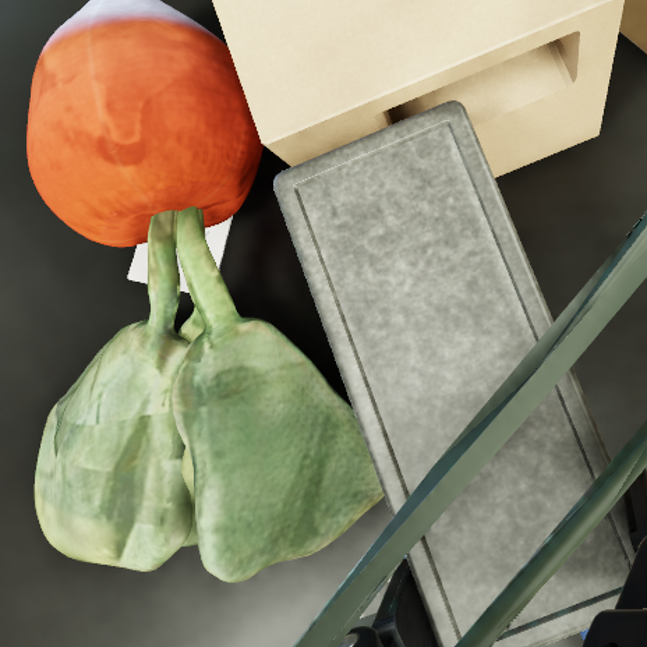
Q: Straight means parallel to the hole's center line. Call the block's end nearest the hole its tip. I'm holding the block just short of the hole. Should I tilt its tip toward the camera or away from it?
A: Away from the camera.
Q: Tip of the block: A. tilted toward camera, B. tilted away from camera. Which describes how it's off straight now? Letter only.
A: A
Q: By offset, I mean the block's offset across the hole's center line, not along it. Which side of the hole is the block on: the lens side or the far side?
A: the far side
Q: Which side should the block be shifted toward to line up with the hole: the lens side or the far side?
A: the lens side
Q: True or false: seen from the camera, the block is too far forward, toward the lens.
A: False
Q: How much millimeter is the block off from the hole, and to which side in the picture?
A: 32.0 mm to the left
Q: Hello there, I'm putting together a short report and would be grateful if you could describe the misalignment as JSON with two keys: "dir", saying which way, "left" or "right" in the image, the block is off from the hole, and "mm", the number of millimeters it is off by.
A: {"dir": "left", "mm": 32.0}
